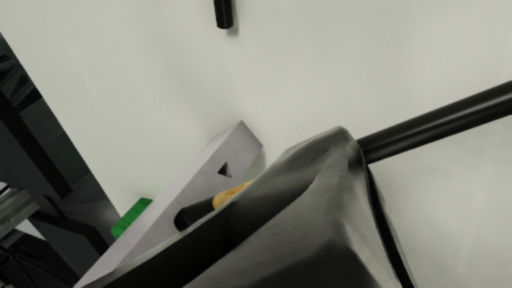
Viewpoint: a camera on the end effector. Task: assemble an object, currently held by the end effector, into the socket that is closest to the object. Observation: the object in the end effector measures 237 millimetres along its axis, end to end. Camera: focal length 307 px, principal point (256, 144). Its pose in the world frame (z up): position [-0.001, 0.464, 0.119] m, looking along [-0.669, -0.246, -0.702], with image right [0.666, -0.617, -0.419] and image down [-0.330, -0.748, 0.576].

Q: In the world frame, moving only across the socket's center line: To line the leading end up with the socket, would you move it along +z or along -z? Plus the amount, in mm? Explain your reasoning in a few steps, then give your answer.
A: Move down in the image ≈ 1.9 mm, along [0.00, -0.85, 0.53]
Move farther from the camera ≈ -0.6 mm, along [0.00, -0.53, -0.85]
z: 1.9 × 0.53 + -0.6 × -0.85 = 1.5 mm
Answer: 1.5 mm +z
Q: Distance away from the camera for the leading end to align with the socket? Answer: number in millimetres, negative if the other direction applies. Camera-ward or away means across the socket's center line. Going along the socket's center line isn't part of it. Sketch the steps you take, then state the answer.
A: Leading end at (189, 215), socket at (186, 221)
Gap along the axis ≈ 1.7 mm
Pushed straight in, it lands at (186, 216)
Its miss has a component of 1.3 px farther from the camera
Scale that way ≈ 2.23 px/mm
Offset = 1.3 / 2.23 = 0.6 mm
Answer: -0.6
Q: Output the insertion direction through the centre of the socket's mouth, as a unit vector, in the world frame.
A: [-1.00, 0.00, 0.00]
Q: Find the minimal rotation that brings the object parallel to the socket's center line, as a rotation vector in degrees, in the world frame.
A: [0, -9, 4]
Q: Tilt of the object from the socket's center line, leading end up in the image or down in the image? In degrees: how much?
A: 1° down
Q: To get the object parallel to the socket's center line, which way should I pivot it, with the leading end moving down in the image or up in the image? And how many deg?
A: 1° up
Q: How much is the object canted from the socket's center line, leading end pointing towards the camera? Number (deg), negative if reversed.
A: 10
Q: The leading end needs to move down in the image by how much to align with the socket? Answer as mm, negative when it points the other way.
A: 1.9
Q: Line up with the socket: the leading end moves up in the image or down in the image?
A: Down
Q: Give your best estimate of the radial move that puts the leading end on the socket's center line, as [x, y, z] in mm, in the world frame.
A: [0.0, -1.3, 1.5]
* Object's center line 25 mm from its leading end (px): (235, 198)
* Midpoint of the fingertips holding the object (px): (335, 155)
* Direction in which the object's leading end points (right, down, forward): [-0.77, 0.36, 0.53]
